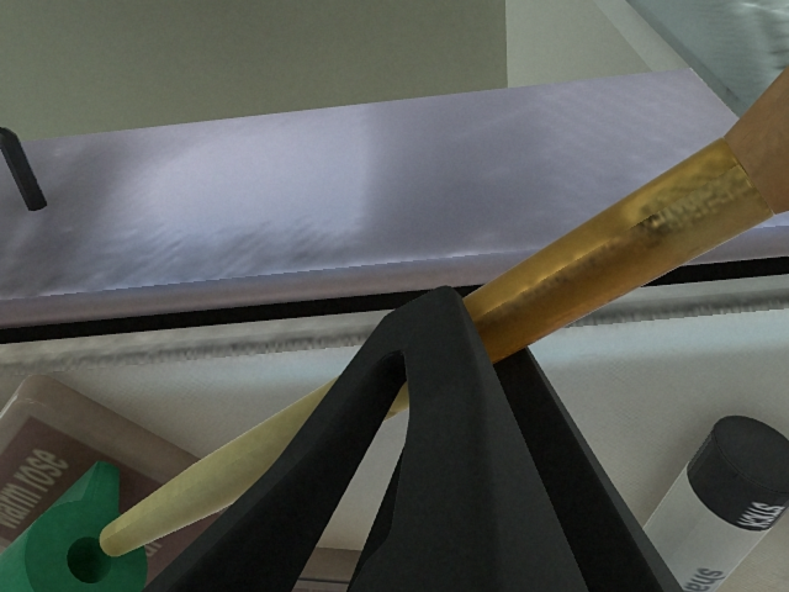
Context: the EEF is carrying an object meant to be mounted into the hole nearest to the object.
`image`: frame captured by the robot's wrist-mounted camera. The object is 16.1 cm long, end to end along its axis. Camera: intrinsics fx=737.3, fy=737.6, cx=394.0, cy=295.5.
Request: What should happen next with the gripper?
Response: Tilt the object's tail end 6 degrees up in the image, pivoting on its leading end. Move the object 2.3 mm towards the camera. Then guide it straight in.
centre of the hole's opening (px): (89, 559)
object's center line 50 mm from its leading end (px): (262, 450)
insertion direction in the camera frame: [-0.69, 0.59, 0.43]
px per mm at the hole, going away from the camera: 4.2
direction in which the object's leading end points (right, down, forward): [-0.75, 0.50, 0.44]
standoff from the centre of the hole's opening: 6.0 mm
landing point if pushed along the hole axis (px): (97, 554)
